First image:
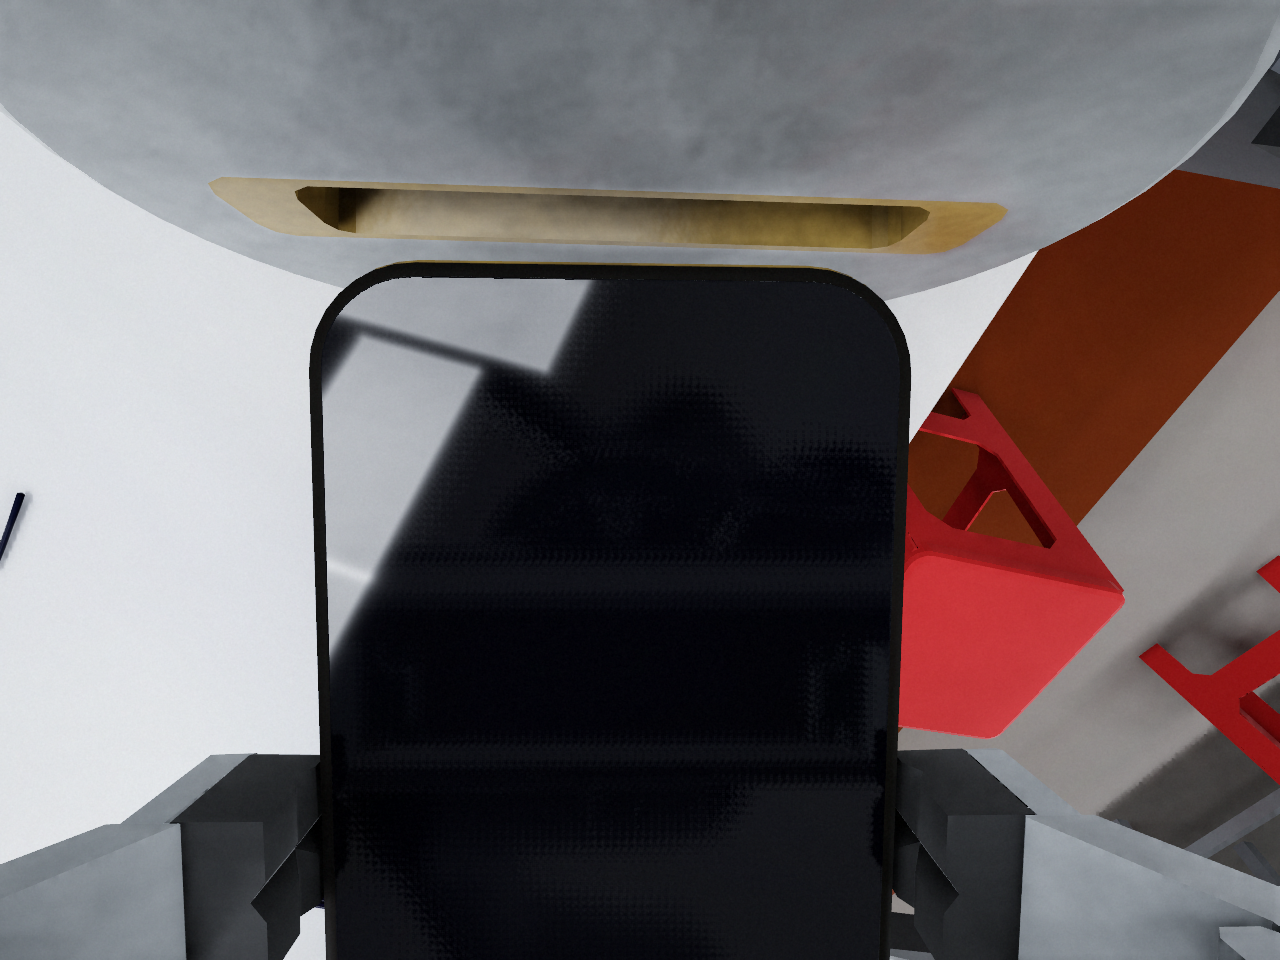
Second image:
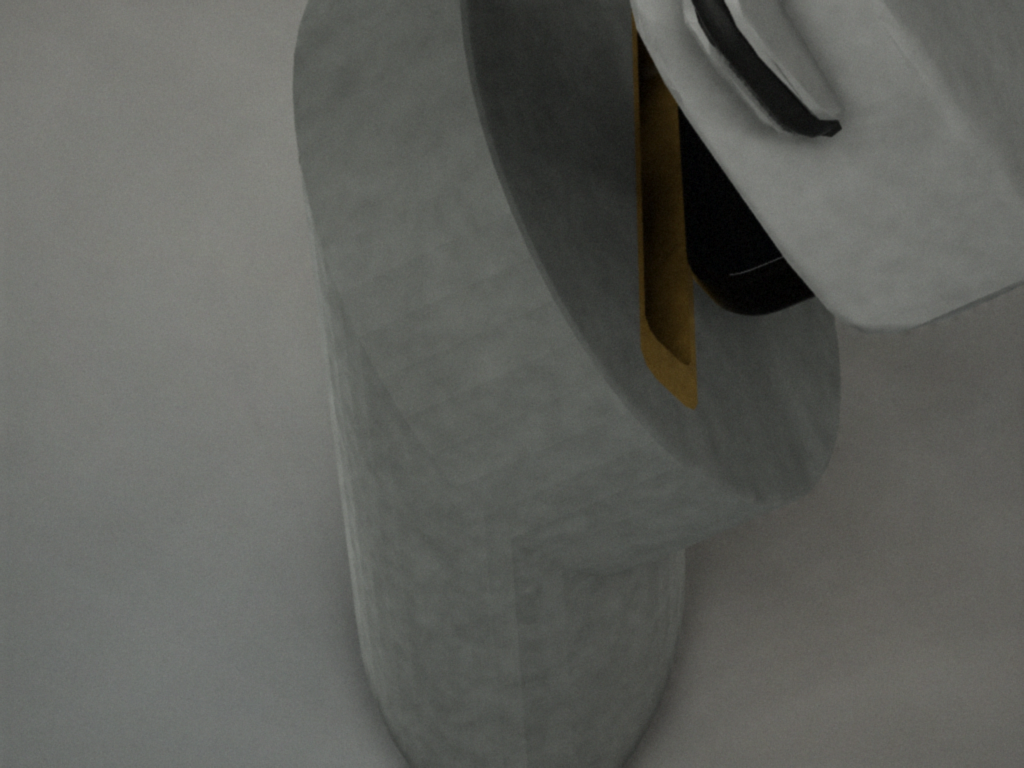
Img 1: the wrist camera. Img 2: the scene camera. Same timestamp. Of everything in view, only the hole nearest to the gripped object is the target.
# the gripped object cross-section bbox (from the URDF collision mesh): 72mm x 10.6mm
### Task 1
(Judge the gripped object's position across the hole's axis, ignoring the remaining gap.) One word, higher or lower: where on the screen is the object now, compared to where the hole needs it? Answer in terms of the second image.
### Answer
higher
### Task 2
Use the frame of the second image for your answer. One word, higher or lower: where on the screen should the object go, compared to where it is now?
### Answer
lower
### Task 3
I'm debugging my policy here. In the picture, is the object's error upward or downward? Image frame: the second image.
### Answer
Upward
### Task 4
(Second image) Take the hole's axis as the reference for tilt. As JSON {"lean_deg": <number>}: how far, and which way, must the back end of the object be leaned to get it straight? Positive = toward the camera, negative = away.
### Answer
{"lean_deg": 2}
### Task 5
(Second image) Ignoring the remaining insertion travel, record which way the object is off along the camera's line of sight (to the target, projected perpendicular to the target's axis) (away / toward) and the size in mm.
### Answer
Toward, 1.4 mm
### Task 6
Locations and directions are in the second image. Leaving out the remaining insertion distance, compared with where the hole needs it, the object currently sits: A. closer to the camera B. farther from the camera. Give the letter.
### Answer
A
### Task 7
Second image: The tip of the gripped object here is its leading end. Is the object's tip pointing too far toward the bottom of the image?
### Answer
No
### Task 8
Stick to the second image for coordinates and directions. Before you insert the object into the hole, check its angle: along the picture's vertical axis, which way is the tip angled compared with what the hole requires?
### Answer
Up
